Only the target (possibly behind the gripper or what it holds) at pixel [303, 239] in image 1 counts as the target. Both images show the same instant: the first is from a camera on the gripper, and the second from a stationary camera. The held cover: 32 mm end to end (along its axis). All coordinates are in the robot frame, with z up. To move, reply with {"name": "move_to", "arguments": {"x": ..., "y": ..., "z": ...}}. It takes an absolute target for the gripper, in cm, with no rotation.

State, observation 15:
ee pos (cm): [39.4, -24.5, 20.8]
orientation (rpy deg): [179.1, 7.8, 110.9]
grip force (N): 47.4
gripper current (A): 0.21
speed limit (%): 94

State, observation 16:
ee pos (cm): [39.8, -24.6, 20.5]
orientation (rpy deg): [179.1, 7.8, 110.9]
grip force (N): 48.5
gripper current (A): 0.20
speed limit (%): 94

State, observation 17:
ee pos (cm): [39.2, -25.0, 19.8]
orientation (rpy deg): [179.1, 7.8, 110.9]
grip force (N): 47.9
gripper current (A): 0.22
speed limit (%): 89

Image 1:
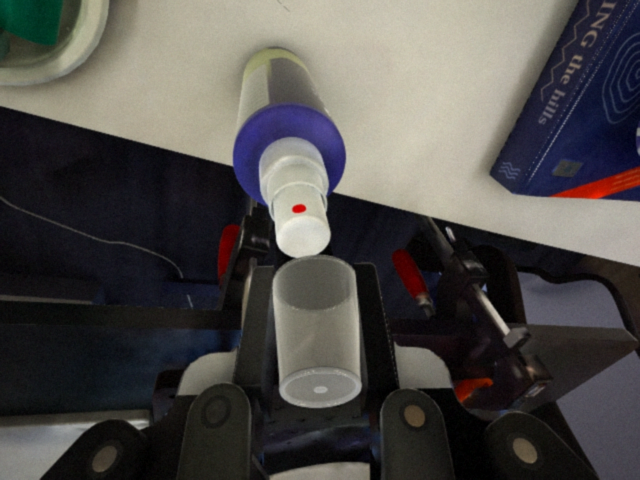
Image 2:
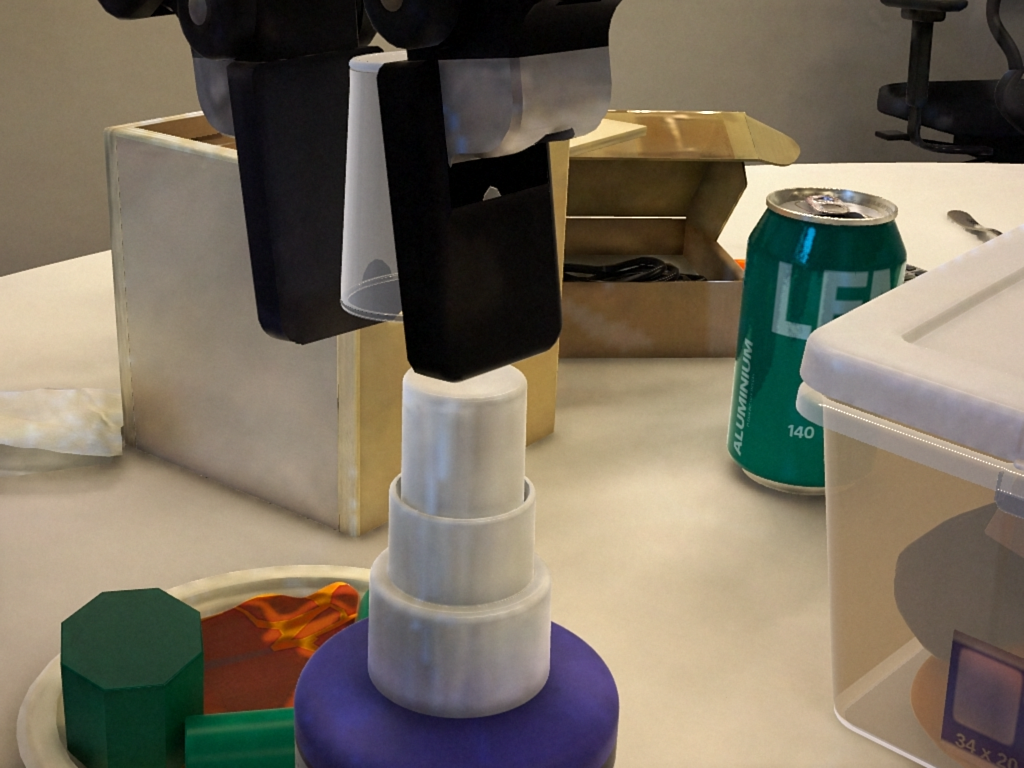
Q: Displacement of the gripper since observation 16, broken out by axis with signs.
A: [-0.6, -0.4, -0.7]
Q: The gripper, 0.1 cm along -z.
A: {"name": "move_to", "arguments": {"x": 39.2, "y": -25.0, "z": 19.7}}
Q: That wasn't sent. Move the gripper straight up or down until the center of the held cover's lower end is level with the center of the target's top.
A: {"name": "move_to", "arguments": {"x": 39.2, "y": -25.0, "z": 18.4}}
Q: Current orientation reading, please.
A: [179.1, 7.8, 110.9]
